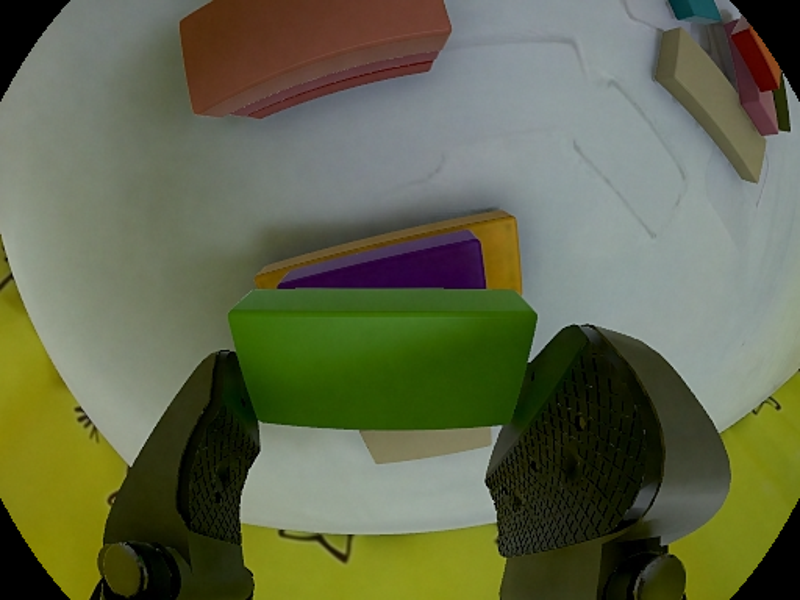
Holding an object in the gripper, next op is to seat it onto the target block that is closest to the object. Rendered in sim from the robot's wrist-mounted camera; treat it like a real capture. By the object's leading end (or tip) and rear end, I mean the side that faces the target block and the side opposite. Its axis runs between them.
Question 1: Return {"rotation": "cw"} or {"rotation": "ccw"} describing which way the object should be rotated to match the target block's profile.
{"rotation": "ccw"}
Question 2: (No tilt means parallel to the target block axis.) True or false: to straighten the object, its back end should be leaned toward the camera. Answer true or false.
false
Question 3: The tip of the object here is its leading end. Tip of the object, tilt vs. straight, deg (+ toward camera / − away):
-3°
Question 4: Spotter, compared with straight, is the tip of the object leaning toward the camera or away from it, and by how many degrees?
Away from the camera, 3°
